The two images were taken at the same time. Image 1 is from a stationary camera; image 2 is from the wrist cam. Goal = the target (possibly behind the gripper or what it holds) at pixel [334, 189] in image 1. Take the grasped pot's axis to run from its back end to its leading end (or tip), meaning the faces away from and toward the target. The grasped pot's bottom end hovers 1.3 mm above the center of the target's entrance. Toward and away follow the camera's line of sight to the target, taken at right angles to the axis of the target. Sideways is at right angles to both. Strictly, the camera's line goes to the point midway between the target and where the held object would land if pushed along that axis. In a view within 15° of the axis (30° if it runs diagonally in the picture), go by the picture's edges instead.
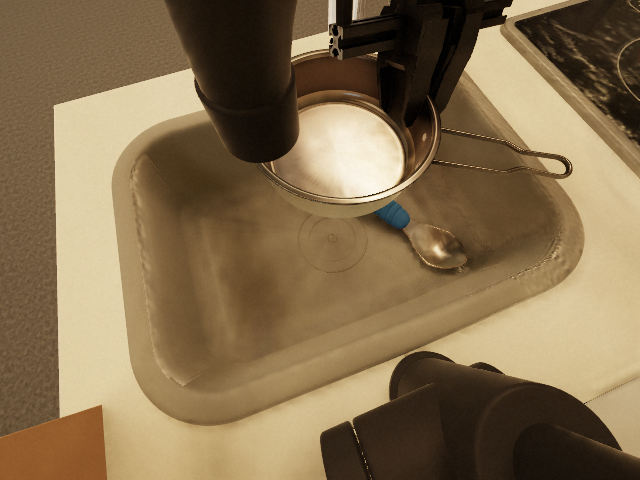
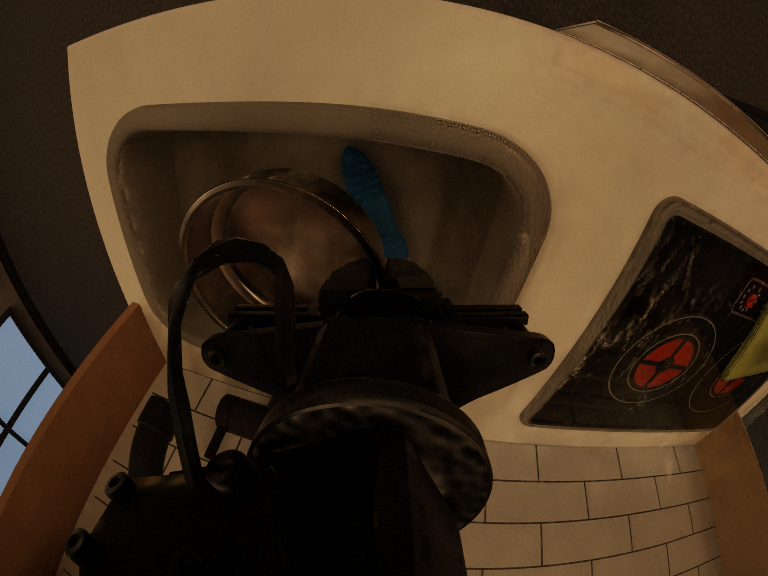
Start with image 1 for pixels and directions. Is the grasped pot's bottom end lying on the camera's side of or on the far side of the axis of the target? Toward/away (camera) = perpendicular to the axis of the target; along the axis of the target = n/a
Far side
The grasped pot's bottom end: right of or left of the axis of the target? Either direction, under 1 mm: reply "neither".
neither
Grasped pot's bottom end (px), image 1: x=337, y=154
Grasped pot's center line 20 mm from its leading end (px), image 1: x=340, y=129
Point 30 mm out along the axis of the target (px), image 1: x=336, y=155
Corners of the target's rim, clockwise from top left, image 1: x=119, y=143, x=434, y=49, x=594, y=246, x=160, y=432
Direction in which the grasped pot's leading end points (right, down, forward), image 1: [-0.01, 0.34, 0.94]
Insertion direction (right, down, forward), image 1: [0.02, 0.34, 0.94]
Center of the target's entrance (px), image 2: x=279, y=280
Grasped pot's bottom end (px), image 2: x=295, y=252
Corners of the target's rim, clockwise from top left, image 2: x=105, y=130, x=547, y=175, x=447, y=403, x=165, y=333
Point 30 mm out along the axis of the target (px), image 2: x=255, y=318
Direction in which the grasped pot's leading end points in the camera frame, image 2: [0.14, -0.62, 0.77]
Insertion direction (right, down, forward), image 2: [0.15, -0.61, 0.78]
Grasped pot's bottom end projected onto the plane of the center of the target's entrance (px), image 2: x=296, y=250
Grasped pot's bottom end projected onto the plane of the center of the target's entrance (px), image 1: x=337, y=155
